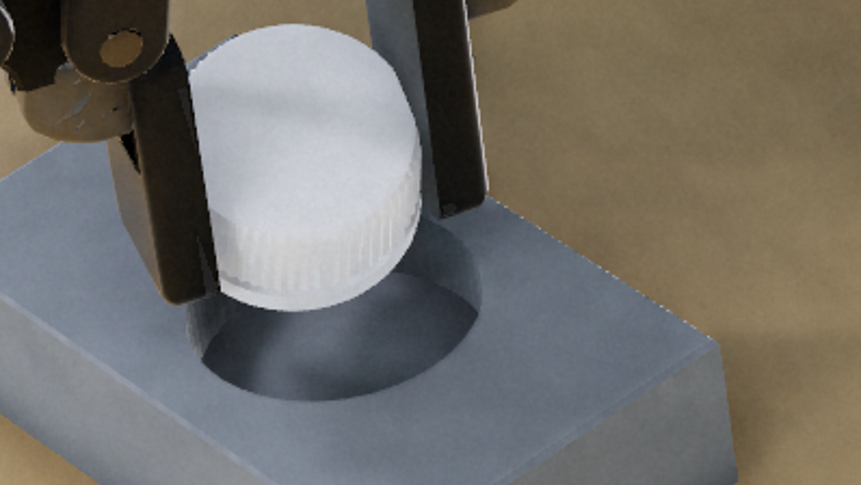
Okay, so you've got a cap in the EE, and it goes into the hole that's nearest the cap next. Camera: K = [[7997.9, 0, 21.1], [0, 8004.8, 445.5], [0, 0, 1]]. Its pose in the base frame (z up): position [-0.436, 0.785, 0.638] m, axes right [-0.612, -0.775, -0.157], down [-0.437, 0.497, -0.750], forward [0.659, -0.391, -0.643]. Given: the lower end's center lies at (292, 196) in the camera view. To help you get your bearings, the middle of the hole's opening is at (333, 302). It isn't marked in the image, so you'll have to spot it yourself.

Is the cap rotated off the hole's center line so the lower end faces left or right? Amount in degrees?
6° left
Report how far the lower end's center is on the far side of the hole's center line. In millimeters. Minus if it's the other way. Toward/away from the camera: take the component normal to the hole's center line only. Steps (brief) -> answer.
Lower end at (292, 196), hole at (333, 302)
Gap along the axis ≈ 11.7 mm
Pushed straight in, it lands at (305, 271)
Its miss has a component of 36.3 px away from the camera
Scale that way ≈ 5.21 px/mm
Offset = 36.3 / 5.21 = 7.0 mm
=> 7.0
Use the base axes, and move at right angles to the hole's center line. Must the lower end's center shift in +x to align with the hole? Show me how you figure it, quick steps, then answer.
Move right ≈ 2.8 mm, along [-0.55, -0.83, 0.00]
Move away from the camera ≈ -7.0 mm, along [0.83, -0.55, 0.00]
x: 2.8 × -0.55 + -7.0 × 0.83 = -7.4 mm
=> no
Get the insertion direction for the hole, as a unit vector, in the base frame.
[0.00, 0.00, -1.00]
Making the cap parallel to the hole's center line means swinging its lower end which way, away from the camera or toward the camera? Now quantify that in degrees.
24° toward
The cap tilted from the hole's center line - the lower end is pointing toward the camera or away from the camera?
away
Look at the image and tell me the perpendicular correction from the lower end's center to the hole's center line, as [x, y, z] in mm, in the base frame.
[-7.3, 1.5, 0.0]
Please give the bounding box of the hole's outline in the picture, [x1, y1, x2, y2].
[185, 207, 483, 401]
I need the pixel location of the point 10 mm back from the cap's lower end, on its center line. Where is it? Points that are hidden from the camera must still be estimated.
(293, 157)
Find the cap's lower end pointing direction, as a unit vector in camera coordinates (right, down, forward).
[0.01, 0.44, 0.90]
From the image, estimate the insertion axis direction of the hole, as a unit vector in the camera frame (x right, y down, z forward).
[0.16, 0.75, 0.64]
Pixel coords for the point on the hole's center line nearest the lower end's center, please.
(320, 228)
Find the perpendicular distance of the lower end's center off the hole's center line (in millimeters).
7.5
